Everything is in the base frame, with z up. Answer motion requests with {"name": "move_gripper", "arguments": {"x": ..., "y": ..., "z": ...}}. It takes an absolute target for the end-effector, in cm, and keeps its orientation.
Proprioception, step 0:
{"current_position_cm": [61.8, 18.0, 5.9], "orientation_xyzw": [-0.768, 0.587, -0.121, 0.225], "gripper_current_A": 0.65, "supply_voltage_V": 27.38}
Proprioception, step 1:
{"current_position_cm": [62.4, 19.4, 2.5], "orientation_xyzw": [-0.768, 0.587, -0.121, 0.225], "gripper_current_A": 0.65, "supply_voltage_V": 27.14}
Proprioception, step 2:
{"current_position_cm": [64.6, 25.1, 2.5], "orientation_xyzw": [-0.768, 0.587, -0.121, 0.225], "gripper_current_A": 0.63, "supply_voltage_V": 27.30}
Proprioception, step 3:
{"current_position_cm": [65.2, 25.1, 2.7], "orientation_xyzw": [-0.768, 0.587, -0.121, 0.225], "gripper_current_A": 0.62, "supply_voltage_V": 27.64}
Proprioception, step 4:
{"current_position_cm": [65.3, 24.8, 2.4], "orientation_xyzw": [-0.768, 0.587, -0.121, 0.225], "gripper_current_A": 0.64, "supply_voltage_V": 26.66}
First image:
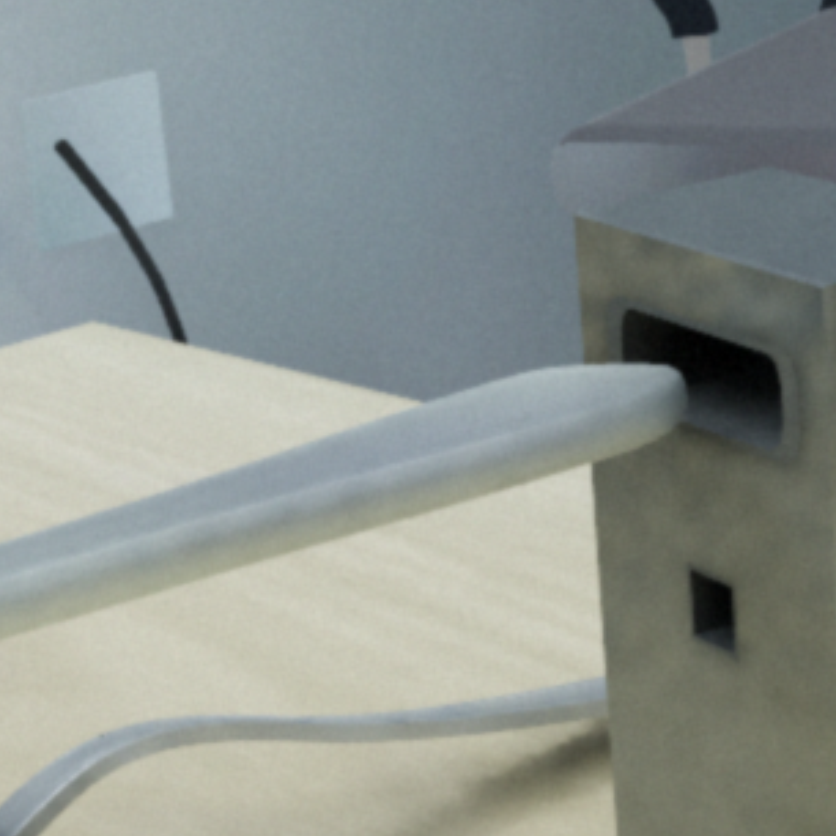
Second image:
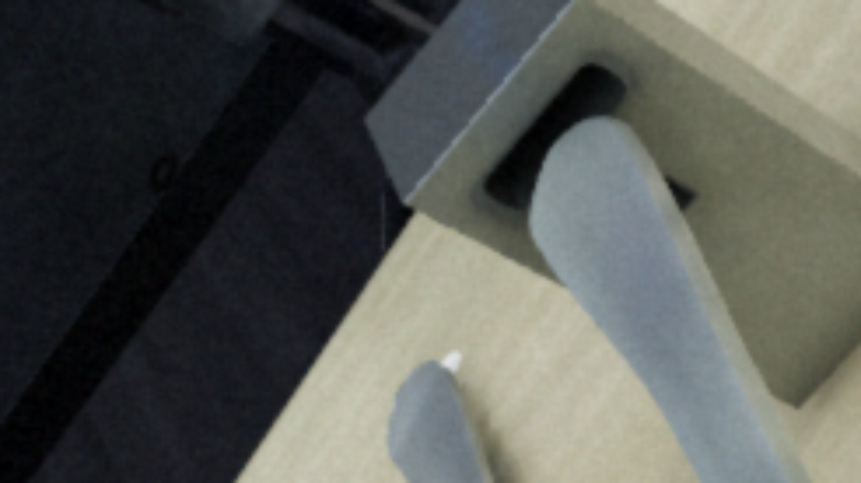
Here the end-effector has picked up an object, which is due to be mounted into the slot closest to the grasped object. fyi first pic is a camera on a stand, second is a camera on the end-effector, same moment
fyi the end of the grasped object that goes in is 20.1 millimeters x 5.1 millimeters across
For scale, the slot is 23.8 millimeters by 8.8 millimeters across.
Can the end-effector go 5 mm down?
{"name": "move_gripper", "arguments": {"x": 65.3, "y": 24.8, "z": 1.9}}
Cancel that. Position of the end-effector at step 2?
[64.6, 25.1, 2.5]
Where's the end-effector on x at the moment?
65.3
